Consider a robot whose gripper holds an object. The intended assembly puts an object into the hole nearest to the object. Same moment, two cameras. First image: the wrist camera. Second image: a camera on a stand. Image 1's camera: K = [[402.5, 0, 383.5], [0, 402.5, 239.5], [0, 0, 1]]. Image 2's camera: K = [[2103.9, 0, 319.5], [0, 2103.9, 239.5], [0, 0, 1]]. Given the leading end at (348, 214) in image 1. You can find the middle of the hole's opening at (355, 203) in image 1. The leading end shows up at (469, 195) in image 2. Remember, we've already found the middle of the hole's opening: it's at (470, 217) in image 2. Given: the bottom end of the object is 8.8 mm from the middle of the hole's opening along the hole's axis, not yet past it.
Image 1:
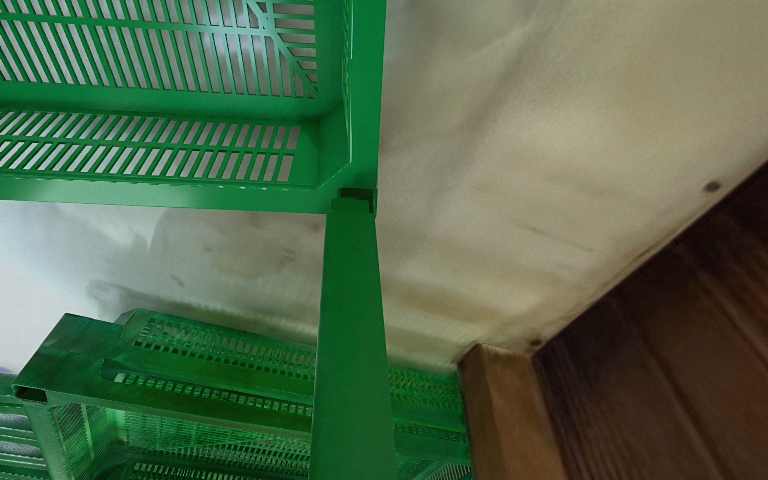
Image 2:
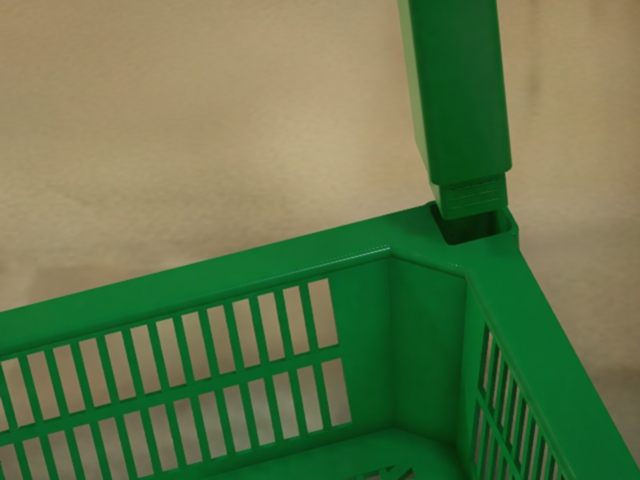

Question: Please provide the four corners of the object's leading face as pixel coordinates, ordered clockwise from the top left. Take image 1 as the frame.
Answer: (331, 197), (368, 200), (364, 229), (329, 227)
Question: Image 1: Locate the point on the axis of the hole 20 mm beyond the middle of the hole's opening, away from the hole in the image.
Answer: (353, 232)
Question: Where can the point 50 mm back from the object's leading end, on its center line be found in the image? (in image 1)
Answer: (348, 303)
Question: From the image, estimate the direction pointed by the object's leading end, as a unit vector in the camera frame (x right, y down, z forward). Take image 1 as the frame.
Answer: [-0.07, -0.64, 0.76]
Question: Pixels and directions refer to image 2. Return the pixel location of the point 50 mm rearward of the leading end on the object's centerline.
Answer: (448, 10)
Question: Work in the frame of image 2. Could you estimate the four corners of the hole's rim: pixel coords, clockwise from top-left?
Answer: (427, 205), (491, 189), (514, 229), (448, 246)
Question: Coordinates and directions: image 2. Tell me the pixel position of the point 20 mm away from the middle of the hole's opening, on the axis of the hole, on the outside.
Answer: (465, 150)
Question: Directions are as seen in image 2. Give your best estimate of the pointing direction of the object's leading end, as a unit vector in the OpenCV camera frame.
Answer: [0.13, 0.80, 0.59]
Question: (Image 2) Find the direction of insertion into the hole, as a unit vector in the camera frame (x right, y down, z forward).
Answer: [0.10, 0.76, 0.64]
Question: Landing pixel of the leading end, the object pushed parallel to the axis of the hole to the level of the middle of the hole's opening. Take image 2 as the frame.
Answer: (471, 225)
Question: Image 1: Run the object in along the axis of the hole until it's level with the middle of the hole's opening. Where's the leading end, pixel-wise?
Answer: (349, 202)
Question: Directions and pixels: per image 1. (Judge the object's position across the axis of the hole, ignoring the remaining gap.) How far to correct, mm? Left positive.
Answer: -2.8 mm
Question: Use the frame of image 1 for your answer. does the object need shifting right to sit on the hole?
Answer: yes
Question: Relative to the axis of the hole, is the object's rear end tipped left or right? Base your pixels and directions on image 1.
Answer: right
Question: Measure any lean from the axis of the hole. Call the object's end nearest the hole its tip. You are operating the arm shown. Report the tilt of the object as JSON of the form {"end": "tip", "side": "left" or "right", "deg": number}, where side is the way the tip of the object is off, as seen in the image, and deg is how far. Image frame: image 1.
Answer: {"end": "tip", "side": "left", "deg": 4}
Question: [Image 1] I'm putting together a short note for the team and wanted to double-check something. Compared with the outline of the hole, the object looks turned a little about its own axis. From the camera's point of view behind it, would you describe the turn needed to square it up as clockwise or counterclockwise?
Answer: Counterclockwise
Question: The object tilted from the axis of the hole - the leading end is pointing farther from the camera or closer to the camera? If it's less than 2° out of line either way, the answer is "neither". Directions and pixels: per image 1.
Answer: neither
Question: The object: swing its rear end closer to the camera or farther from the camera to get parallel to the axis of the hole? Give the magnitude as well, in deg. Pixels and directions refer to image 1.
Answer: farther, 1°
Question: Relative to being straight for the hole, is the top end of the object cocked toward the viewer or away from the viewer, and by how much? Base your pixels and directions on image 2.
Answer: Away from the viewer, 3°
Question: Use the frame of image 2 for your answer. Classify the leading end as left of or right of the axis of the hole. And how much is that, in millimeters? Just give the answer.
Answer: right, 0.1 mm
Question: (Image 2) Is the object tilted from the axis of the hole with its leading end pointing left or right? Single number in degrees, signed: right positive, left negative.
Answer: 2
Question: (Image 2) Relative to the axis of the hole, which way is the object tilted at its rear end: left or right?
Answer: left
